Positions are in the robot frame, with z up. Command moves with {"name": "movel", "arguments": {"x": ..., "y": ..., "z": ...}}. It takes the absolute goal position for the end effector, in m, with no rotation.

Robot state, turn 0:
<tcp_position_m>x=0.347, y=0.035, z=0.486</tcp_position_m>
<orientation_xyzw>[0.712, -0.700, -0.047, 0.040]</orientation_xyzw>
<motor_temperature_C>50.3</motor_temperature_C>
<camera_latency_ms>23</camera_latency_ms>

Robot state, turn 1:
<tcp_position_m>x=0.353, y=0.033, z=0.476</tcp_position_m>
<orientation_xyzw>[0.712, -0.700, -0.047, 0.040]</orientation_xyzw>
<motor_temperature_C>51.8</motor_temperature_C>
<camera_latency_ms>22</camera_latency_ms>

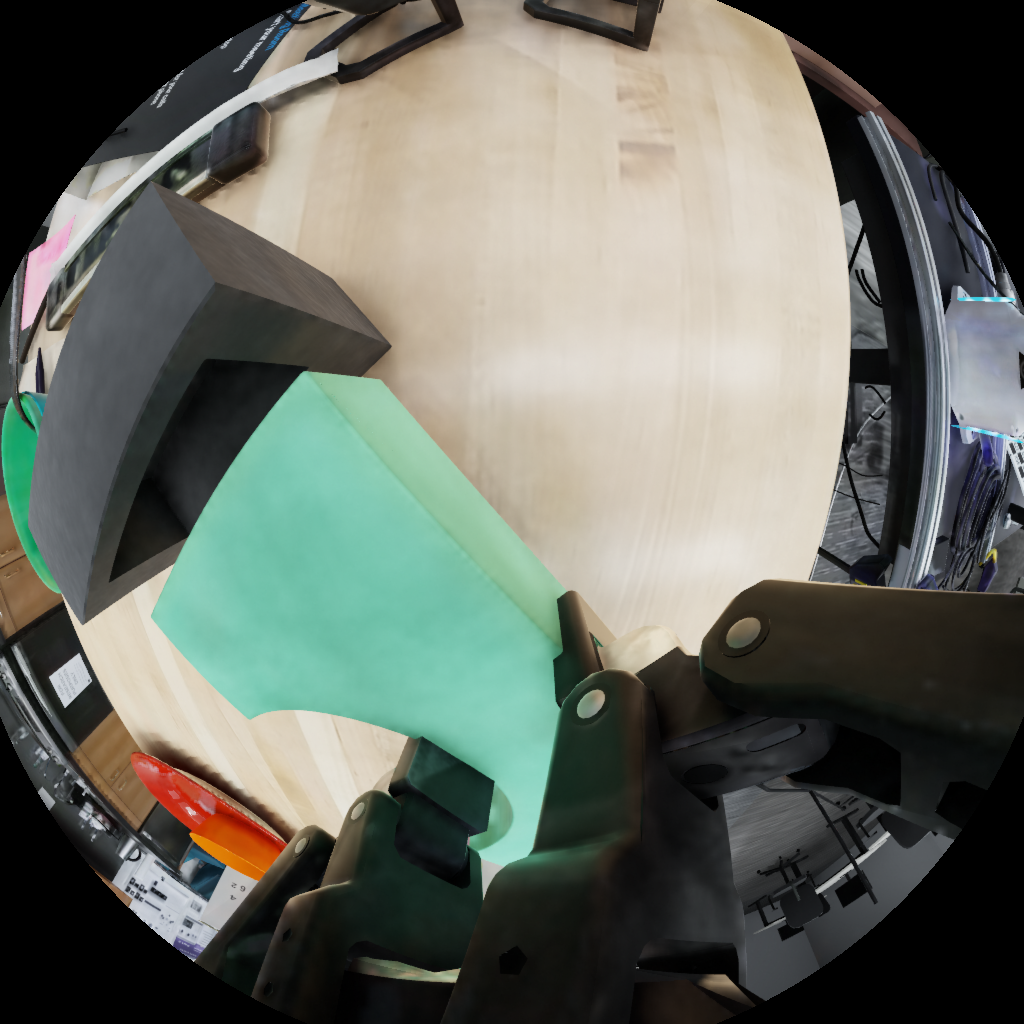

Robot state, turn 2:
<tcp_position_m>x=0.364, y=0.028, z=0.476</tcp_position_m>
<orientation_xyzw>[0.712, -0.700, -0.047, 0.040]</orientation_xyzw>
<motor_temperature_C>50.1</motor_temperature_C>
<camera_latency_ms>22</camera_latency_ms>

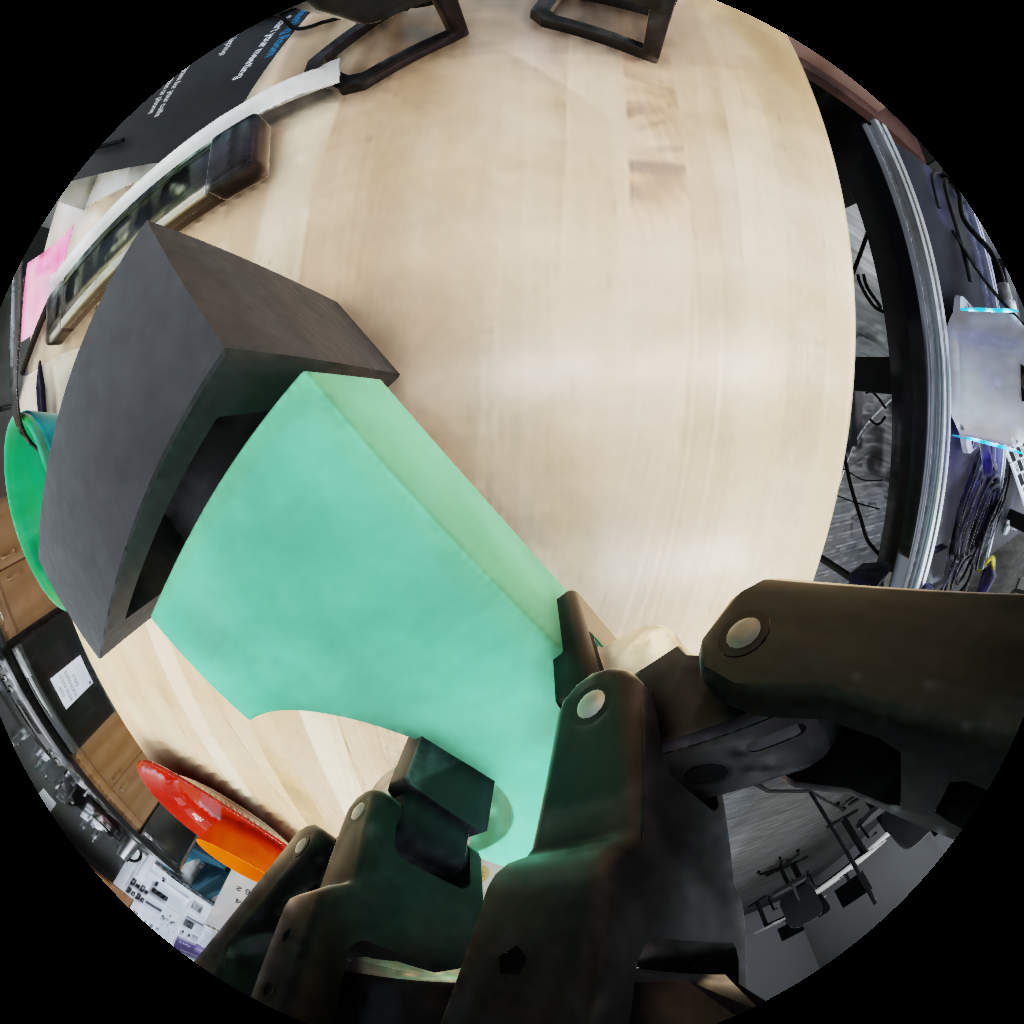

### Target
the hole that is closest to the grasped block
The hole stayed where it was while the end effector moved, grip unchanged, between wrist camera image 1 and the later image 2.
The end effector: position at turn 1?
x=0.353, y=0.033, z=0.476
